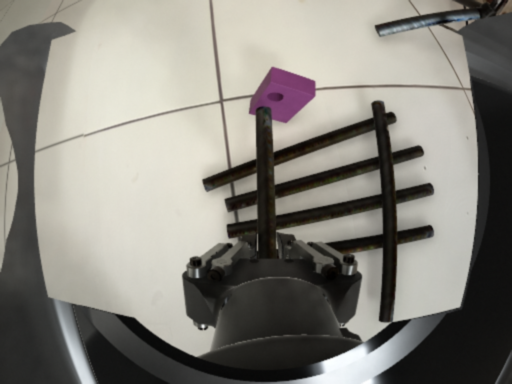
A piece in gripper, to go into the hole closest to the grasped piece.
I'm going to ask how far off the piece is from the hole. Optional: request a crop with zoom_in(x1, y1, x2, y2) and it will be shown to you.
zoom_in(230, 70, 330, 170)
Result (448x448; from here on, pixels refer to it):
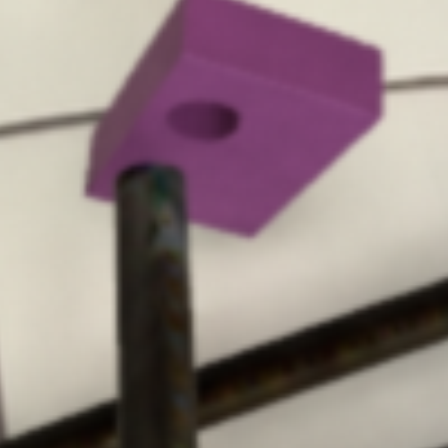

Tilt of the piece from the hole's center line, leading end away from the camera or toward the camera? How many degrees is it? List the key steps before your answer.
If it were straight, the piece would be seen about 60° from end-on
It's seen about 56° from end-on
Its tail end leans 60 - 56 = 4° toward the camera, so its leading end points away from the camera
=> away, 4 deg

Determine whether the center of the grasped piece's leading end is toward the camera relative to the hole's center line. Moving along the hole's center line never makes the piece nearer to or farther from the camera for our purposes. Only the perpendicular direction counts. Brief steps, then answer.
Leading end at (151, 183), hole at (204, 121)
Gap along the axis ≈ 17.0 mm
Pushed straight in, it lands at (157, 126)
Its miss has a component of 10.1 px away from the camera
Scale that way ≈ 2.1 px/mm
Offset = 10.1 / 2.1 = 4.8 mm
=> no

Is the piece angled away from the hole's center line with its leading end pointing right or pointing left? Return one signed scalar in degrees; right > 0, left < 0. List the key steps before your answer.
Leading end at (151, 183)
50 mm back along its center line: (157, 363)
If it were straight, that would be at (132, 369)
The difference has a component of 24.5 px right
At about 4.34 px/mm, that's 24.5 / 4.34 = 5.6 mm
Its tail end leans asin(5.6 / 50) = 6° that way, so its leading end points left
=> -6
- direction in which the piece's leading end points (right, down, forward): [-0.01, -0.96, 0.28]
